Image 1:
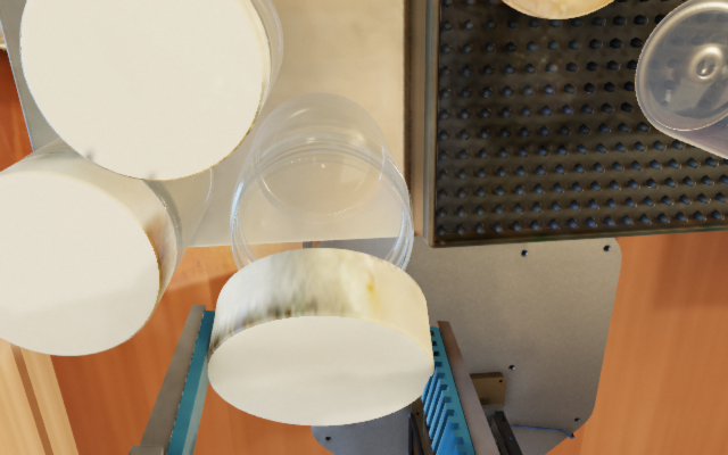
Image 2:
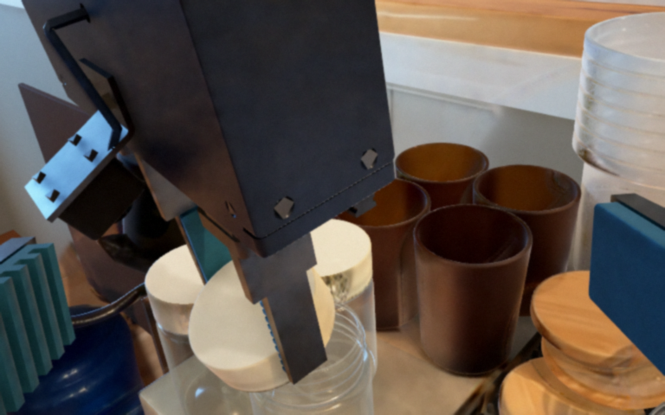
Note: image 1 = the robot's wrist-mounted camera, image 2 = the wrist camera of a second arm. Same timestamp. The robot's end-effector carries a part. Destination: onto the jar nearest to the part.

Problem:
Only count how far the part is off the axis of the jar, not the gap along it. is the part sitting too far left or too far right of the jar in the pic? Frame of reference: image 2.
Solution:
too far left

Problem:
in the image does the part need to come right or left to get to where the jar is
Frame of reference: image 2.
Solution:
right

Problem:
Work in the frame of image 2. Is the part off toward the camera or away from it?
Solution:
toward

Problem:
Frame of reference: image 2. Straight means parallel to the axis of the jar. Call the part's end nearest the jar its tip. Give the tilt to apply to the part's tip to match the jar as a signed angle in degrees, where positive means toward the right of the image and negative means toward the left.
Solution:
-21°

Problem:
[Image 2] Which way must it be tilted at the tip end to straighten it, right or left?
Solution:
left

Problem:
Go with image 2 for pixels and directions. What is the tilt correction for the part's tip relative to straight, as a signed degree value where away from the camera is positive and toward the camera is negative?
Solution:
-12°
